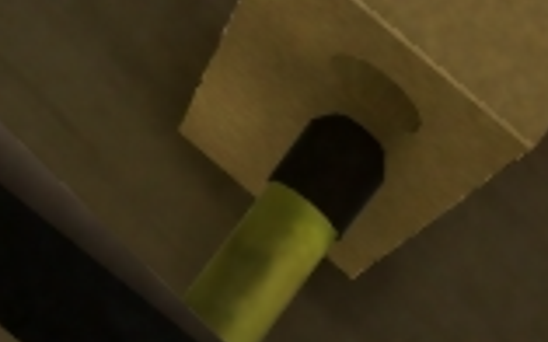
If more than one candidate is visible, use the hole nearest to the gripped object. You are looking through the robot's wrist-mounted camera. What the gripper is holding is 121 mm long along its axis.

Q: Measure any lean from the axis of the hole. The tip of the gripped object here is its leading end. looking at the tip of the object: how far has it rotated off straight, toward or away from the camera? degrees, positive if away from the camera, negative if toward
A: -5°

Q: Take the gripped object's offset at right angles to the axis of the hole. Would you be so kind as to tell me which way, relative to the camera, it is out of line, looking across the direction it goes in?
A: Away from the camera
